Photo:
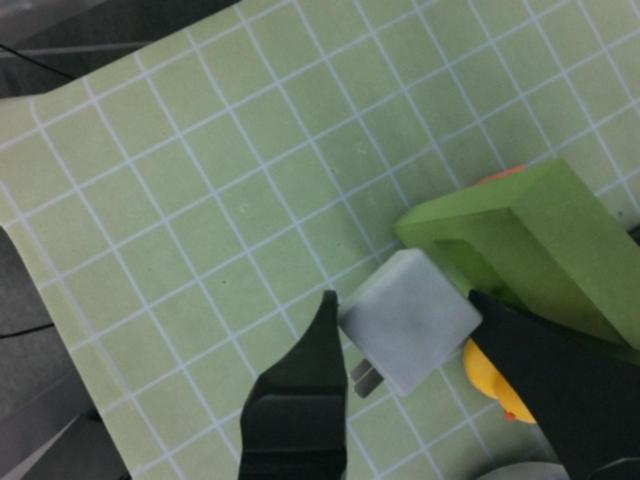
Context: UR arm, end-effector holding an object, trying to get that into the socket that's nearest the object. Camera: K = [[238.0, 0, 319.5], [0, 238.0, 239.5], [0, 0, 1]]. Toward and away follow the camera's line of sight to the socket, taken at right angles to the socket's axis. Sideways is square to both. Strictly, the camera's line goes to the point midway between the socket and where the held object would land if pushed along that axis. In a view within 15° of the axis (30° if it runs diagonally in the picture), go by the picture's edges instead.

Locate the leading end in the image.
[439, 278]

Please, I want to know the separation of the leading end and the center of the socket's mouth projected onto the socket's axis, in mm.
14.4

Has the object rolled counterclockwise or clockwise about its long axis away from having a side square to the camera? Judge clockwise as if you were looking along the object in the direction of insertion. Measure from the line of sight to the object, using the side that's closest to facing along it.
Clockwise

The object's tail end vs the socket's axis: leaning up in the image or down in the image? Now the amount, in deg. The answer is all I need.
0 degrees

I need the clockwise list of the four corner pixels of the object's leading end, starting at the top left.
[401, 248], [422, 245], [487, 317], [453, 305]

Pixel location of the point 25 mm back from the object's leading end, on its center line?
[403, 312]

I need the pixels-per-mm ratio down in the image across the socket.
2.4

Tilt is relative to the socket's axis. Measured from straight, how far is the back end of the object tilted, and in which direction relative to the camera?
2°, toward the camera

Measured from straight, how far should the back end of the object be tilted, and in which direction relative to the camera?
2°, away from the camera

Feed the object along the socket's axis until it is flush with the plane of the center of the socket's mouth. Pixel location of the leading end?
[459, 259]

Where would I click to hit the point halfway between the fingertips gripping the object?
[400, 305]

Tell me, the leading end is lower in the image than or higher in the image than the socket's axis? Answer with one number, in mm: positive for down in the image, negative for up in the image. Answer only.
-10.3

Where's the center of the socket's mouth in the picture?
[477, 273]

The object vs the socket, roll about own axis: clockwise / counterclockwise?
Counterclockwise

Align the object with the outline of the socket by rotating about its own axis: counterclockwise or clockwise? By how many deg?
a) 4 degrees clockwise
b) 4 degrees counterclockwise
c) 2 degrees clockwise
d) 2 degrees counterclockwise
a

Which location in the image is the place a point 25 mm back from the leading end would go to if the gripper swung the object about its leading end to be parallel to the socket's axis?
[403, 312]

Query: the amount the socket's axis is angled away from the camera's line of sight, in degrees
69

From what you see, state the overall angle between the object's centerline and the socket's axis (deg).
2
